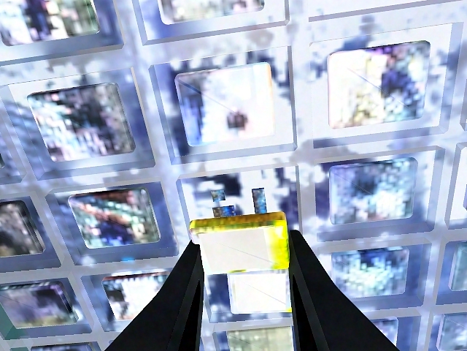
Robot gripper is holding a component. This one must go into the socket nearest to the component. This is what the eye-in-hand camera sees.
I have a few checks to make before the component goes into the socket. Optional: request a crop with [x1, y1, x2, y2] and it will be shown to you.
[170, 70, 430, 330]
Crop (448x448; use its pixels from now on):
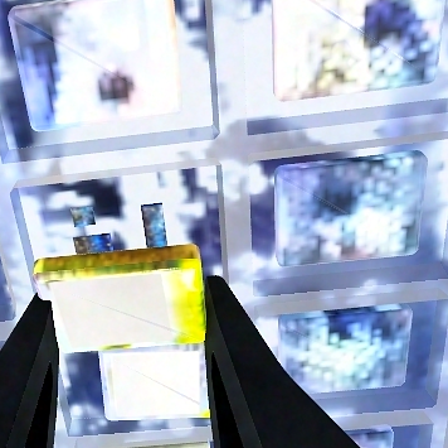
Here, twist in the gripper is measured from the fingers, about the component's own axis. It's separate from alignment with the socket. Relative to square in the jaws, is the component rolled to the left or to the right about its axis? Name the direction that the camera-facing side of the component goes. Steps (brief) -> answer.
Across its leading end, its midline runs from (47, 298) to (202, 284)
Square in the fingers, that would run from (46, 292) to (202, 290)
So it's rolled about 7° to the left
Answer: left
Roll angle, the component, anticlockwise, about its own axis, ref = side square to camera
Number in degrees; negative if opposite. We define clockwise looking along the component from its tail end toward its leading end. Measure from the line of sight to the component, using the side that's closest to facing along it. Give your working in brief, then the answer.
Across its leading end, its midline runs from (47, 298) to (202, 284)
Square to the camera, that would run from (45, 290) to (202, 291)
So it's rolled about 8° anticlockwise
Answer: 8
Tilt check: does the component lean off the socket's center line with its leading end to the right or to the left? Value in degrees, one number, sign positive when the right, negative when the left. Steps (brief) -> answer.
Leading end at (124, 291)
10 mm back along its center line: (124, 331)
If it were straight, that would be at (124, 323)
The difference has a component of 0.2 px to the left
At about 5.16 px/mm, that's 0.2 / 5.16 = 0.0 mm
Its tail end leans asin(0.0 / 10) = 0° that way
Answer: 0
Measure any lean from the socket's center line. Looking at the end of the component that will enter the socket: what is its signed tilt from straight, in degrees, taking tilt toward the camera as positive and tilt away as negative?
13°
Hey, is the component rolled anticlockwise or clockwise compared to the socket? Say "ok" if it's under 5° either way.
ok
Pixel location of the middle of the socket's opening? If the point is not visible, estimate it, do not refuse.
(124, 246)
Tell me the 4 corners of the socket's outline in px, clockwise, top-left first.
(7, 188), (222, 164), (230, 299), (39, 318)
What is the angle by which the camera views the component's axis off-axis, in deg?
51
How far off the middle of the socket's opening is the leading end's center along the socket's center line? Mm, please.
16.5 mm
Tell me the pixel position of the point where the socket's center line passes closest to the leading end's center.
(124, 292)
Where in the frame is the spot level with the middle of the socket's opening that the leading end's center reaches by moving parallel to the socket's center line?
(123, 245)
